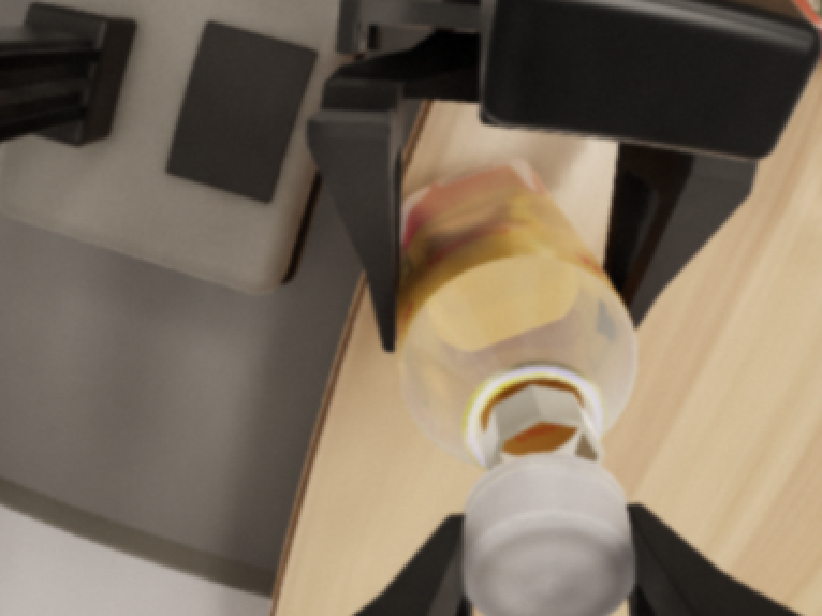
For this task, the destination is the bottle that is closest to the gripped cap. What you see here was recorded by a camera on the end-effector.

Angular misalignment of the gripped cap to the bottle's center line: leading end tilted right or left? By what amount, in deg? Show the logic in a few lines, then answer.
Leading end at (546, 520)
10 mm back along its center line: (548, 558)
If it were straight, that would be at (555, 557)
The difference has a component of 6.9 px left
At about 5.99 px/mm, that's 6.9 / 5.99 = 1.2 mm
Its back end leans asin(1.2 / 10) = 7° that way, so its leading end points right
=> right, 7°
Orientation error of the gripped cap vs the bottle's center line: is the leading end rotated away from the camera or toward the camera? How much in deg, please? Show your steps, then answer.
Leading end at (546, 520)
10 mm back along its center line: (548, 558)
If it were straight, that would be at (555, 557)
The difference has a component of 1.1 px toward the camera
At about 4.22 px/mm, that's 1.1 / 4.22 = 0.3 mm
Its back end leans asin(0.3 / 10) = 2° that way, so its leading end points away from the camera
=> away, 2°
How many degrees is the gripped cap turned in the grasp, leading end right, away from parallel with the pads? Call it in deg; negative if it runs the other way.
0
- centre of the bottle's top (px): (546, 465)
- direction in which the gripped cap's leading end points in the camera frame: [-0.02, -0.42, 0.91]
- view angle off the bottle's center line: 36°
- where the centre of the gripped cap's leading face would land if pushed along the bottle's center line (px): (532, 467)
